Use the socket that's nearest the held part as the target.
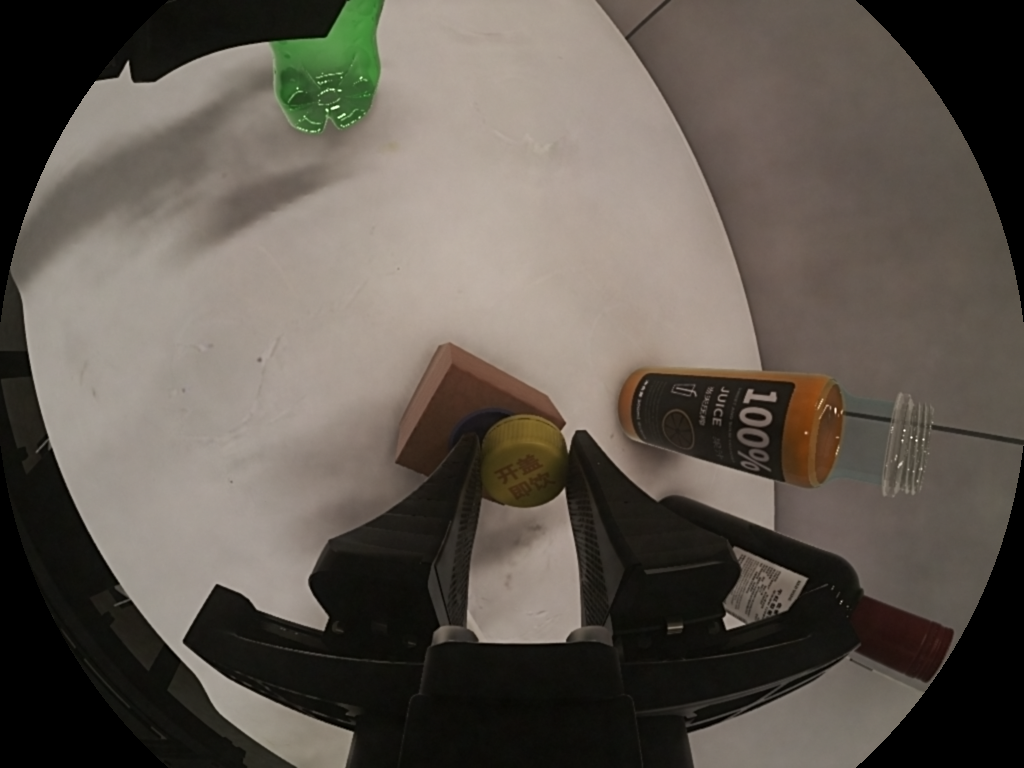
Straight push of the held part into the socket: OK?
Not yet. Tilt the held part's rear end 12.4° right, pivoting on its leading end. Move the held part 12 mm left and 5 mm farther from the camera. Then push it straight in.
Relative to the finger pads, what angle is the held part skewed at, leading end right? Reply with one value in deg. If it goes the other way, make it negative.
-0.2
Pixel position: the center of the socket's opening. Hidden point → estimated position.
x=490, y=445
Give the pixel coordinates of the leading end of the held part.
x=524, y=450
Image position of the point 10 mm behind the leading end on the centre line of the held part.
x=524, y=467
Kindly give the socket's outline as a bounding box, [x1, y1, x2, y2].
[452, 411, 527, 475]
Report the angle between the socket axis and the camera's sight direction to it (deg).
33.6
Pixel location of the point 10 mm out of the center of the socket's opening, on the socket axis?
x=493, y=459
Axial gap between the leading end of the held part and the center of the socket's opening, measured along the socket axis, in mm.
19 mm
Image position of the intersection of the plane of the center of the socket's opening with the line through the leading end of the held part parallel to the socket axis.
x=513, y=425
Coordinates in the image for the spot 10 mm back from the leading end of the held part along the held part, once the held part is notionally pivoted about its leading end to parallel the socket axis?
x=530, y=466
